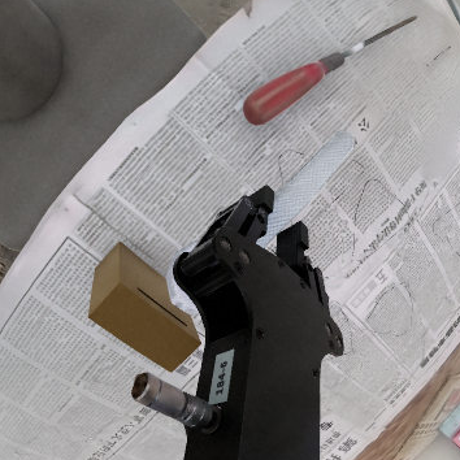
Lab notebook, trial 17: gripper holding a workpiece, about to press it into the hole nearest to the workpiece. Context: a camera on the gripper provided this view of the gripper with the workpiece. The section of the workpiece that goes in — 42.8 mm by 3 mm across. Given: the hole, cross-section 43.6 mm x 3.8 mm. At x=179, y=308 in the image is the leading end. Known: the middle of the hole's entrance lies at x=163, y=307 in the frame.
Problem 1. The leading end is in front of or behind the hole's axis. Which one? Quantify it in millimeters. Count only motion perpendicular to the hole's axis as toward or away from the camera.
Unclear from this view: somewhere between 12.0 mm in front and 1.0 mm behind. A closer look or another angle would help.

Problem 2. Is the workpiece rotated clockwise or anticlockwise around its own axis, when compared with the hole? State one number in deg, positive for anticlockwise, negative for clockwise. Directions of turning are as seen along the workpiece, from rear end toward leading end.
-1

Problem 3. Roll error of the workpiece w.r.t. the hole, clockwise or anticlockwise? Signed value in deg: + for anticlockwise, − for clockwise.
-1

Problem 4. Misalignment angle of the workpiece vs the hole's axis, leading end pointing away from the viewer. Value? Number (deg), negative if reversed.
6

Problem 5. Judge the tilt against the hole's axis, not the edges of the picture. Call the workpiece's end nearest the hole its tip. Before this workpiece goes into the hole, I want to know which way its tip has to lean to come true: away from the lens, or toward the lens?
Toward the lens
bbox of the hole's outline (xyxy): [137, 286, 187, 327]
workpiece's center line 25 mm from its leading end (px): x=207, y=280
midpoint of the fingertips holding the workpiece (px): x=275, y=217
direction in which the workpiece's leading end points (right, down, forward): [-0.71, 0.70, 0.12]
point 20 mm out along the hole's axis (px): x=184, y=286
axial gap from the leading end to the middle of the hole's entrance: 9.3 mm
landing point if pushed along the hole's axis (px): x=168, y=318
